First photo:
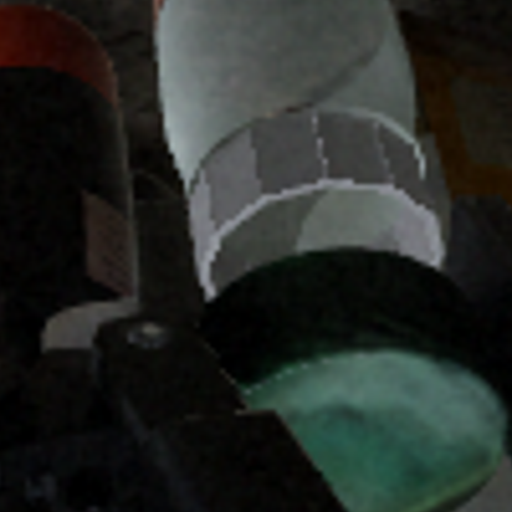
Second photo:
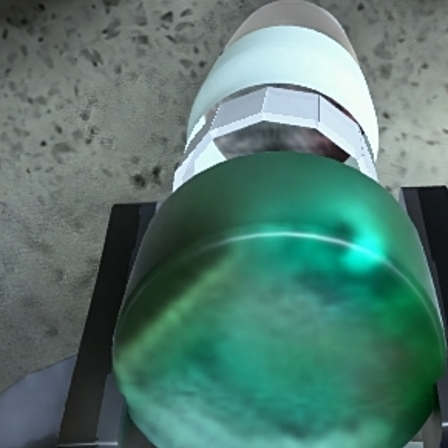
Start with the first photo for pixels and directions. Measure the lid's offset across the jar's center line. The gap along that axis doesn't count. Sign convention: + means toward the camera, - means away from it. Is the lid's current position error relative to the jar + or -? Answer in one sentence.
The error is +.
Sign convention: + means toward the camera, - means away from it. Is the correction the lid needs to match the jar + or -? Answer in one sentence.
The correction is -.
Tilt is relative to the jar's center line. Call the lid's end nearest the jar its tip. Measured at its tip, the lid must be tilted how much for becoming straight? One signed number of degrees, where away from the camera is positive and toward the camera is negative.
-7°
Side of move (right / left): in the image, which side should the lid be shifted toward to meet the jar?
Right
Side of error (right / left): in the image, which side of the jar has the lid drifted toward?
Left
